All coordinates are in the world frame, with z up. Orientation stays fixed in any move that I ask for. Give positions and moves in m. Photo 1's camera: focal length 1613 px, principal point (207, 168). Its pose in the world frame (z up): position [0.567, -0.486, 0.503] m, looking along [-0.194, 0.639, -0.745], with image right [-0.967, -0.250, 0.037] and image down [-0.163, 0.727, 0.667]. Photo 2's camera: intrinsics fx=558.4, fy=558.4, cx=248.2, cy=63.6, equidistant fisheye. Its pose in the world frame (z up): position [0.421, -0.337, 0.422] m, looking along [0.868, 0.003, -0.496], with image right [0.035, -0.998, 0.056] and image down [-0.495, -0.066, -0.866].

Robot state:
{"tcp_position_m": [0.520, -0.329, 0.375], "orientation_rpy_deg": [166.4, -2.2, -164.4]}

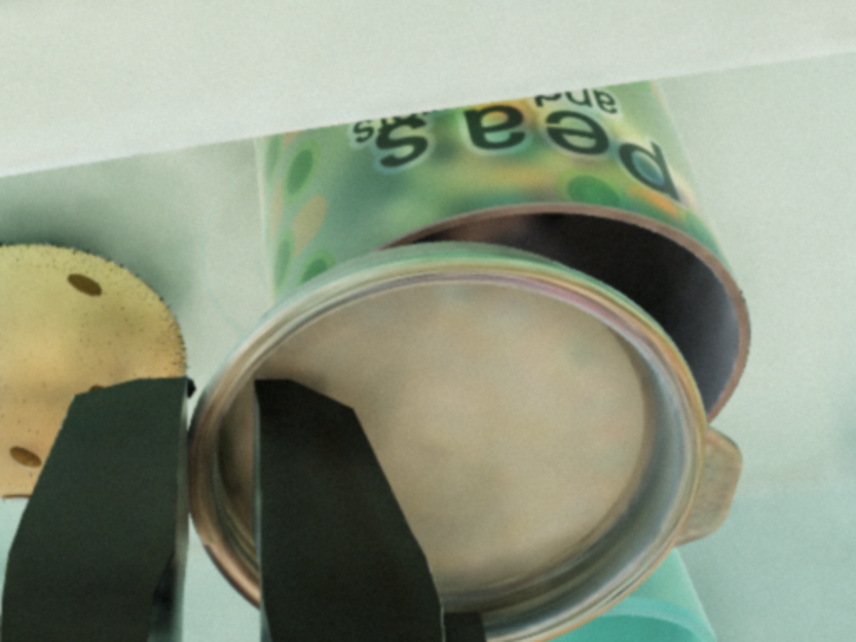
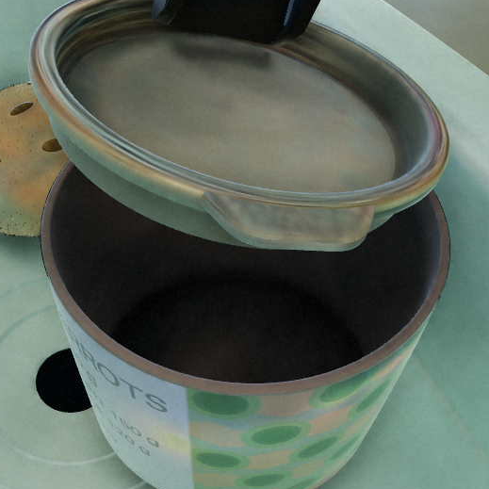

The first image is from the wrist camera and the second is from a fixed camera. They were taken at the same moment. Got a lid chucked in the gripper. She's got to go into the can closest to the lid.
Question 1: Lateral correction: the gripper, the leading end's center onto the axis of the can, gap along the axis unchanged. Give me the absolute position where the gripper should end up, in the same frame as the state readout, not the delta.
[0.509, -0.332, 0.375]
